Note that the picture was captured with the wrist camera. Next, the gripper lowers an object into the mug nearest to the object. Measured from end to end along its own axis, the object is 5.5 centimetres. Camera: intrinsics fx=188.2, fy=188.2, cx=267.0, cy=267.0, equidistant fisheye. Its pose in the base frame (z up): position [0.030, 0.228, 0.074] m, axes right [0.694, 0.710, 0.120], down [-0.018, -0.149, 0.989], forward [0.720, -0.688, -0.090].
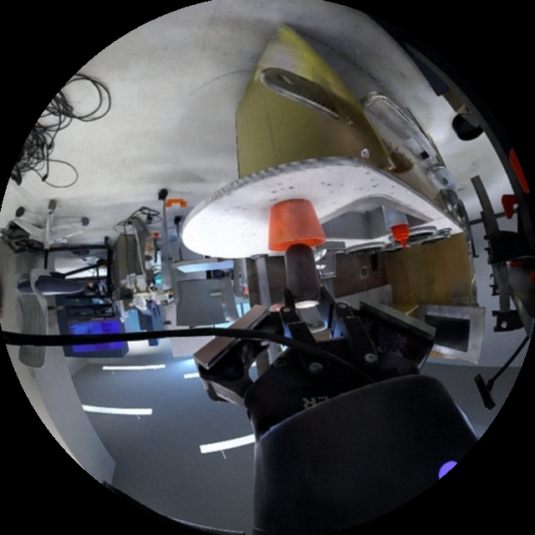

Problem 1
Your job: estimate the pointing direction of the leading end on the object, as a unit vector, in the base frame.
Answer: [0.31, -0.21, -0.93]
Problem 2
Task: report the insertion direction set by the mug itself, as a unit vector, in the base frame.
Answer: [0.00, 0.00, -1.00]
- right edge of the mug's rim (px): (323, 241)
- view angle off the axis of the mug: 79°
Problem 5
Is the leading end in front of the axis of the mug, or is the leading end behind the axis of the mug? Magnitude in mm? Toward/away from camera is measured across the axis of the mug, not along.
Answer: Hard to tell from this view: somewhere between 18 mm in front and 4 mm behind. I'd look again from closer, or from another side.
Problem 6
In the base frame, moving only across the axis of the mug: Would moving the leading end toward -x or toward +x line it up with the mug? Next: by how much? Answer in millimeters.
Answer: -x, 1 mm
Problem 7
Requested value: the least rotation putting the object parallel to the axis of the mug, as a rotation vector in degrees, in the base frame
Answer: [13, 18, 0]
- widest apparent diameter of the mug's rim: 54 px
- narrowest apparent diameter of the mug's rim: 10 px
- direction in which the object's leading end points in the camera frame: [-0.05, -0.89, 0.46]
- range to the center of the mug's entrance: 18.4 cm
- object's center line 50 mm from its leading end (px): (305, 299)
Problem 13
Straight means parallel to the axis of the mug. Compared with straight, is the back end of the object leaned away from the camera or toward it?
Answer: Toward the camera
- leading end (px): (298, 250)
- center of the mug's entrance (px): (297, 245)
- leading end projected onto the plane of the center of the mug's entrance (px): (297, 245)
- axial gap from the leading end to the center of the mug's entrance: 5 mm
